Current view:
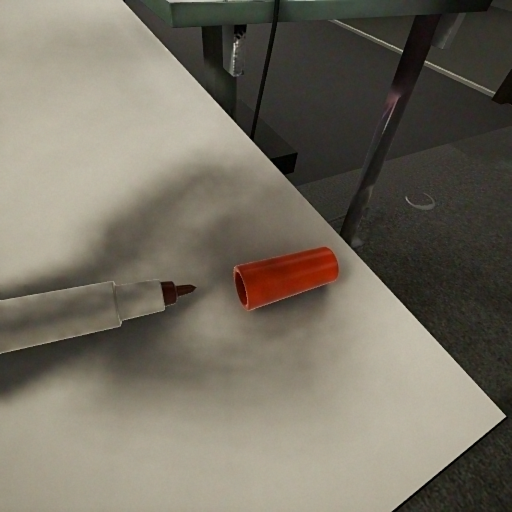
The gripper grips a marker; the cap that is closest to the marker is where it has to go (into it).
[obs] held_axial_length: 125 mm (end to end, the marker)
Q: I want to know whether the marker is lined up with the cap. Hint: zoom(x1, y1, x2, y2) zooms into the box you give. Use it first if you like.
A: zoom(90, 190, 270, 370)
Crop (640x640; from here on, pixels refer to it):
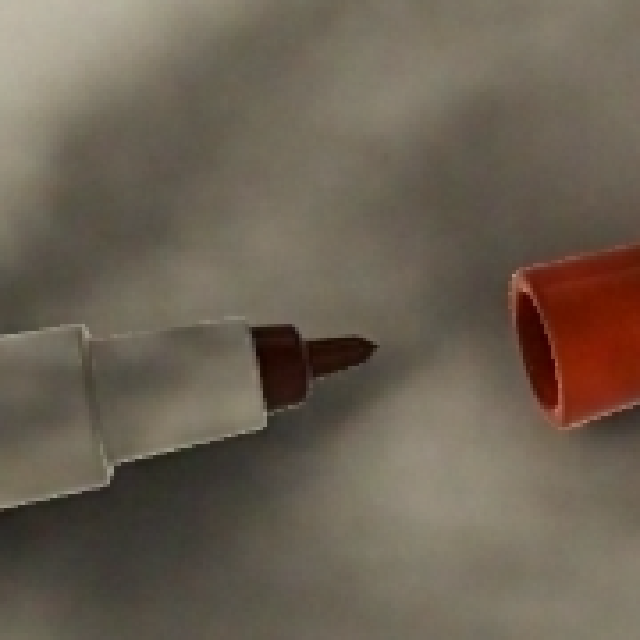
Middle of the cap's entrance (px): (535, 350)
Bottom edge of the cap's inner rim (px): (551, 409)
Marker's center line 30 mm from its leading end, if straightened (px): (58, 432)
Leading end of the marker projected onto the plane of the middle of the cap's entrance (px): (514, 310)
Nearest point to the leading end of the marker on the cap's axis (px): (396, 389)

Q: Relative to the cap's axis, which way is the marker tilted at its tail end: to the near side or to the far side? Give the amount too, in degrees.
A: Near side, 4 degrees

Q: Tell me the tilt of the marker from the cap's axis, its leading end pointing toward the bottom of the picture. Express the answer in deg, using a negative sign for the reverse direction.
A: 4

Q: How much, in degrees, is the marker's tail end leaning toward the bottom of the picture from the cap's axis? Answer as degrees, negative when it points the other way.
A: -4

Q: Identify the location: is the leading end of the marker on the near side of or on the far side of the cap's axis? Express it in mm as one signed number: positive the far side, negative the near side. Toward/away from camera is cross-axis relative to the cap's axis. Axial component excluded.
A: 5.0

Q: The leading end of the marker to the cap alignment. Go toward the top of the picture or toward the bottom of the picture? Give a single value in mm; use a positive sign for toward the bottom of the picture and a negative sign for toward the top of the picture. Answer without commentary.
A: 4.5
